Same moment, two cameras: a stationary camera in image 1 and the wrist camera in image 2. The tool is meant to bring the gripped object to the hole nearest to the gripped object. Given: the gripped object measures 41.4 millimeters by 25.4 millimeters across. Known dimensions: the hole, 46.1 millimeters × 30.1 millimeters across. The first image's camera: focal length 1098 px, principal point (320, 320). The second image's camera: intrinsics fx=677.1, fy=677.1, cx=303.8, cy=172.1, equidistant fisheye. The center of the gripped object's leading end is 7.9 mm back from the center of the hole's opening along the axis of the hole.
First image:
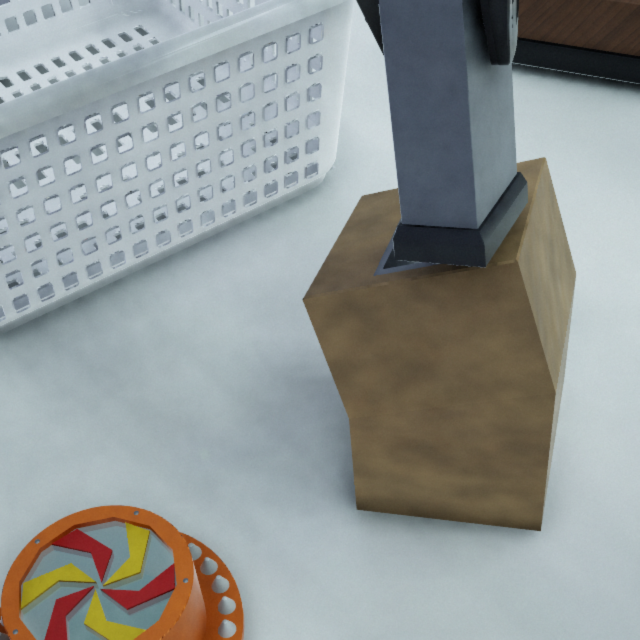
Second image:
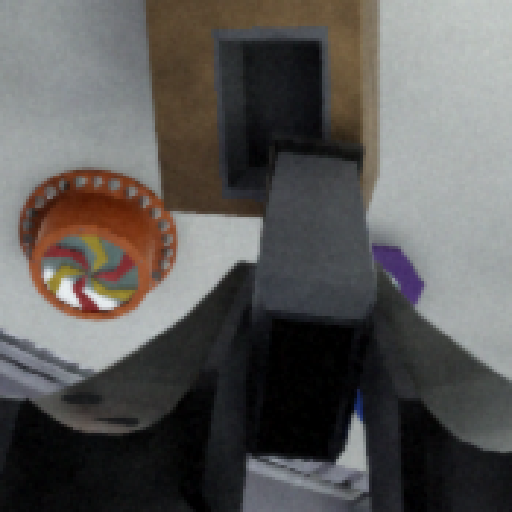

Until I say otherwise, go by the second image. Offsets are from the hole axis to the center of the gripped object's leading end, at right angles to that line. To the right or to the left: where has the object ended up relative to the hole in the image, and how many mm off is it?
To the right, 13 mm
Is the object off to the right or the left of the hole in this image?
The right
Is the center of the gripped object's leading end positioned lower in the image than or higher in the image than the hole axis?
Lower
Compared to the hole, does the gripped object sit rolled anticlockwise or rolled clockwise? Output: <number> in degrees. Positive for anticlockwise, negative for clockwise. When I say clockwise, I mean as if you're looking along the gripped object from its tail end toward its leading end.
-8
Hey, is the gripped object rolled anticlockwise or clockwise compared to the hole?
Clockwise
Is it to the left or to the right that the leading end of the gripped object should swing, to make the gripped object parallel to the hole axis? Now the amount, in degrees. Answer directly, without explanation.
Right, 12°
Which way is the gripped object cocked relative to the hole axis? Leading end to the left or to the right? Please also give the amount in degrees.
Left, 12°
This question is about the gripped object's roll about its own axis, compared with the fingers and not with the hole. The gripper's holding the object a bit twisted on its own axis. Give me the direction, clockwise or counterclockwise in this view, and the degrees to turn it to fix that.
Counterclockwise, 7°
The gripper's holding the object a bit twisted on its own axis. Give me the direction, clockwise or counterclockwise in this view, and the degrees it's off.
Clockwise, 7°
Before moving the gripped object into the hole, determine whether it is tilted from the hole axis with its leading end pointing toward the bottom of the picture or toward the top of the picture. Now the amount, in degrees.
Down, 1°
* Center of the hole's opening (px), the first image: (445, 224)
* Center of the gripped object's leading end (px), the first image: (463, 230)
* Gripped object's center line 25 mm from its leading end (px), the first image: (457, 145)
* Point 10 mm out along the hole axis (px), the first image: (436, 195)
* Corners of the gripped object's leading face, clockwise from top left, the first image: (444, 197), (528, 202), (485, 268), (394, 260)
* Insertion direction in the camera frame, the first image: [0.33, 0.84, 0.43]
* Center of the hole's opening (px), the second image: (272, 117)
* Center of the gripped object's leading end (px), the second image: (309, 206)
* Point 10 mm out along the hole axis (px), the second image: (262, 126)
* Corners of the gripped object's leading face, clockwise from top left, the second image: (273, 132), (363, 144), (342, 275), (258, 265)
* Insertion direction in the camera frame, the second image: [0.22, -0.33, 0.92]
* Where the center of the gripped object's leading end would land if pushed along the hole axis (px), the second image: (314, 197)
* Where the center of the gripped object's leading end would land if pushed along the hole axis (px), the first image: (471, 255)
